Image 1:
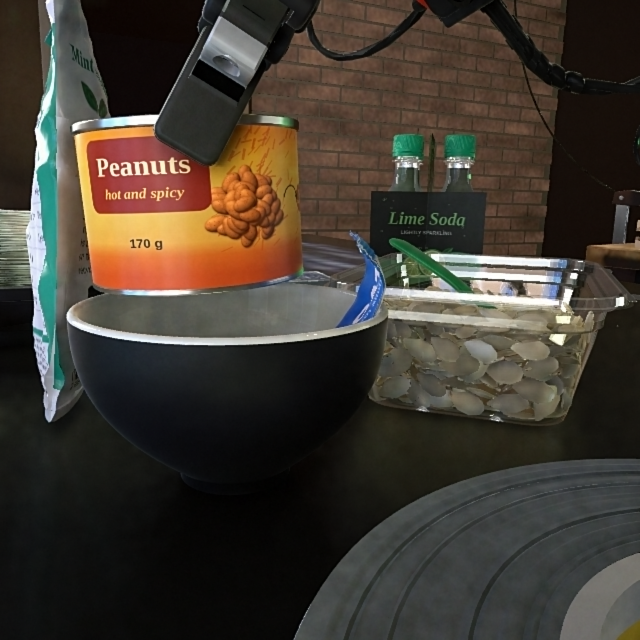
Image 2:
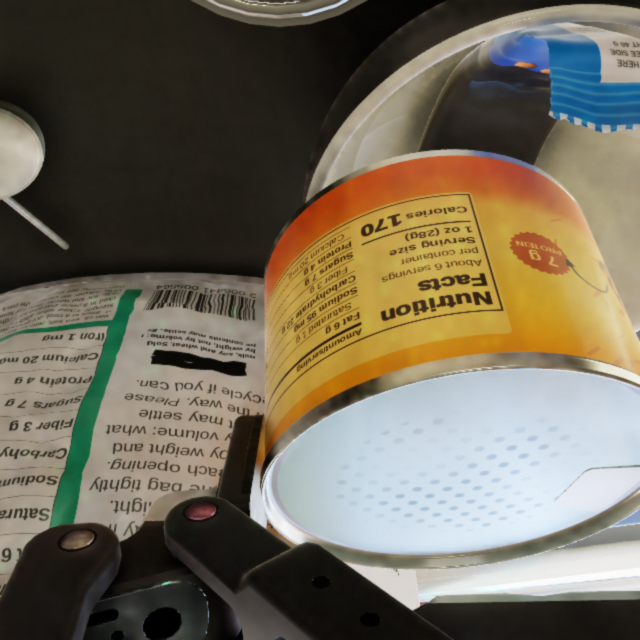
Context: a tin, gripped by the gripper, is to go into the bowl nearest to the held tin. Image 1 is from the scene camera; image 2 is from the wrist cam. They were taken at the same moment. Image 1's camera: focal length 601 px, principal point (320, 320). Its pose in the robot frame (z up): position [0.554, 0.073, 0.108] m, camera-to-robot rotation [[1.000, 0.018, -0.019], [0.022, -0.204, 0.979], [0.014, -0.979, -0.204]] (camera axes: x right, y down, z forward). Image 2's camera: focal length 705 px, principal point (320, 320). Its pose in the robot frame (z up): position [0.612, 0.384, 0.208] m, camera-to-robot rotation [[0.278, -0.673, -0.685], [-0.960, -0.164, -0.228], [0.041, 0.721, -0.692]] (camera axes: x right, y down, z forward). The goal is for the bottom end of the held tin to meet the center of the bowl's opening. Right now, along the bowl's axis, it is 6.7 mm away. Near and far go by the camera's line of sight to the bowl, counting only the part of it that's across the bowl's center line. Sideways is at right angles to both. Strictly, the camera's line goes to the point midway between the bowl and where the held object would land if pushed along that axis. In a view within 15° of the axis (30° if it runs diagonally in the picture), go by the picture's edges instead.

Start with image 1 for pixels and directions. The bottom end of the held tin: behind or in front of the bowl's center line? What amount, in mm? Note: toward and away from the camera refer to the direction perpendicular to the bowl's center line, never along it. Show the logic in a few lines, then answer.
Image 1: leading end at (201, 276), bowl at (233, 303)
Image 2: leading end at (424, 282), bowl at (526, 234)
Let g be the gap along the axis, d the offset away from image 1's camera, and s the offset to the right in image 1
s ≈ -12.1 mm
In image 1 it looks 11.0 mm out along the axis: 0.98 g + 0.18 d = 11.0
In image 2 it looks -27.9 mm across the axis (right is positive): -0.85 d + 0.53 s = -27.9
Solving: g = 6.6 mm, d = 25.3 mm
So: 25.3 mm behind
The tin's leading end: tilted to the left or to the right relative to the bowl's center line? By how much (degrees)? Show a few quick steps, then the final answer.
Leading end at (201, 276)
30 mm back along its center line: (195, 202)
If it were straight, that would be at (199, 202)
The difference has a component of 4.4 px to the left
At about 2.55 px/mm, that's 4.4 / 2.55 = 1.7 mm
Its rear end leans asin(1.7 / 30) = 3° that way, so its leading end points to the right
So: 3 degrees right
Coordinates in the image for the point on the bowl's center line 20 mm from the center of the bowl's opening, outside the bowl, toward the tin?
(232, 249)
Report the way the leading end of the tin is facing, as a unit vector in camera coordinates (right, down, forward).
[0.04, 0.97, 0.23]
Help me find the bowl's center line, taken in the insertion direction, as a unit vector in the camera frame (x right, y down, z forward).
[-0.01, 0.98, 0.20]
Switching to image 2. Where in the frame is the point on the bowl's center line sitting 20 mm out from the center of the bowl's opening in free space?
(546, 287)
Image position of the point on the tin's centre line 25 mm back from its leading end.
(440, 358)
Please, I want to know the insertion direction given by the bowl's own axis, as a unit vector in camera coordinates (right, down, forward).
[-0.04, -0.72, 0.69]
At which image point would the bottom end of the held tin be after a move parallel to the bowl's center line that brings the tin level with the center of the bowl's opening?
(421, 265)
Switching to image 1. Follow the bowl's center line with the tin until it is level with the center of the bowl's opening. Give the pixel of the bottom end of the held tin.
(201, 292)
